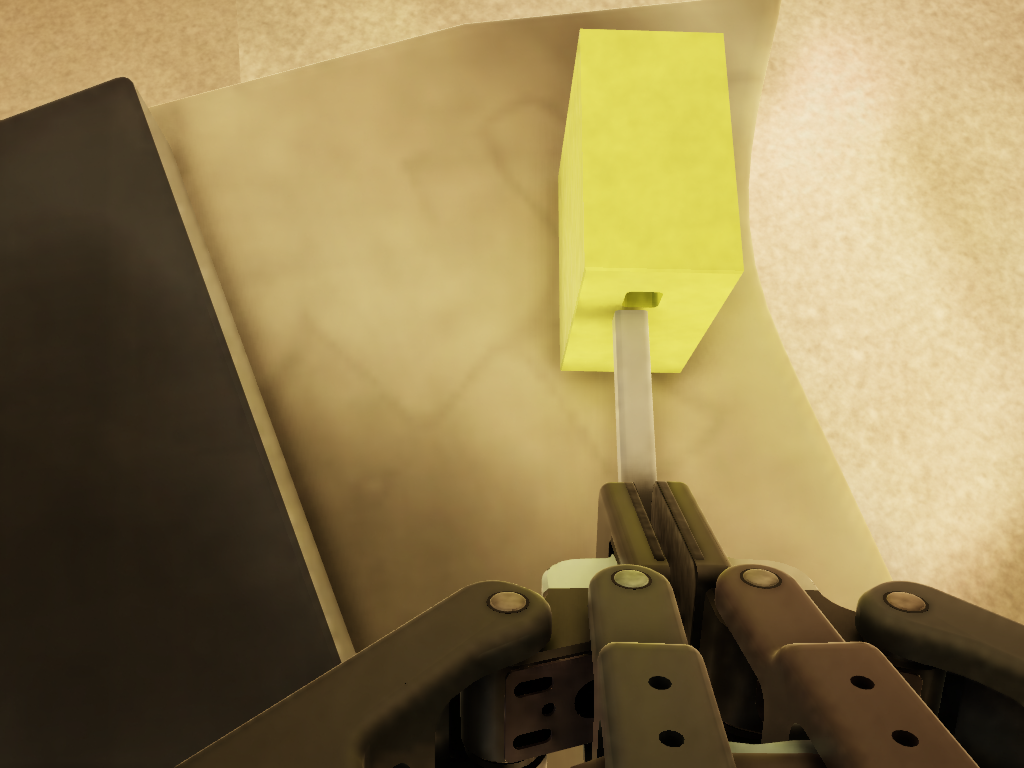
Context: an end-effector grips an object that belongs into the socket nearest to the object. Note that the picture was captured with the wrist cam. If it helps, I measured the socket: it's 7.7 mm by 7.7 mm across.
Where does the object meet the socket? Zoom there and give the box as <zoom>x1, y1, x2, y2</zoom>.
<zoom>500, 260, 720, 480</zoom>
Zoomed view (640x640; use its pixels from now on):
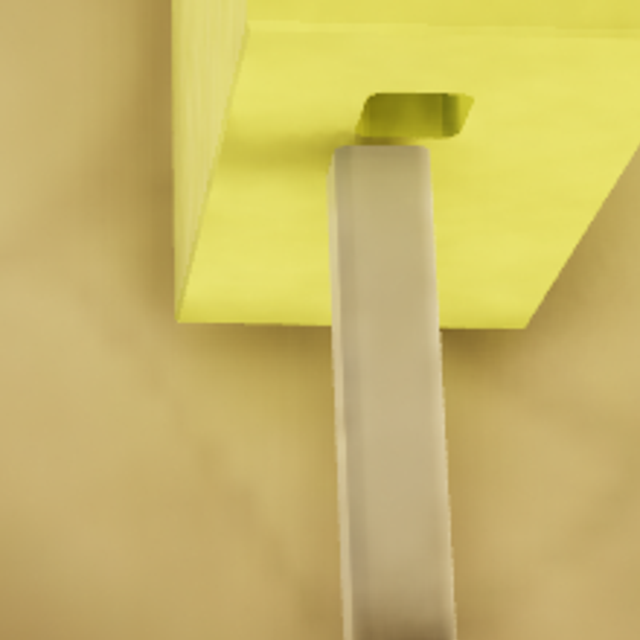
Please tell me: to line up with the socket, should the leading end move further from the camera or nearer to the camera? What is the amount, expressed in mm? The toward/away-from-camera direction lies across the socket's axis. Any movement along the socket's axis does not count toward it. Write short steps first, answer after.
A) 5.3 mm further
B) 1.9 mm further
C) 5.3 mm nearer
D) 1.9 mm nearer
Leading end at [377, 165], socket at [413, 115]
Gap along the axis ≈ 1.5 mm
Pushed straight in, it lands at [376, 147]
Its miss has a component of 29.9 px further from the camera
Scale that way ≈ 5.66 px/mm
Offset = 29.9 / 5.66 = 5.3 mm
=> C
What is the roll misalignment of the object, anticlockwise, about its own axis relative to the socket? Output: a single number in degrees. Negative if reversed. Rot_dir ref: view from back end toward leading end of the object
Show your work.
Across its leading end, its midline runs from [329, 165] to [425, 166]
Matched to the socket, that would run from [329, 165] to [424, 166]
So it's rolled about 2° anticlockwise
=> 2
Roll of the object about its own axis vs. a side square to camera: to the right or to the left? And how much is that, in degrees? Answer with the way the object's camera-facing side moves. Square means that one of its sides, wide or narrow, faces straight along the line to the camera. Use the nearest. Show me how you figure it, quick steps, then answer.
Across its leading end, its midline runs from [329, 165] to [425, 166]
Square to the camera, that would run from [329, 168] to [425, 163]
So it's rolled about 9° to the right
=> 9° right
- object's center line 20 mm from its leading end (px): [389, 422]
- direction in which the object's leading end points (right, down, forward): [0.01, -0.94, 0.35]
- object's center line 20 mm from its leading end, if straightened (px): [387, 425]
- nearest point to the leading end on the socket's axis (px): [414, 134]
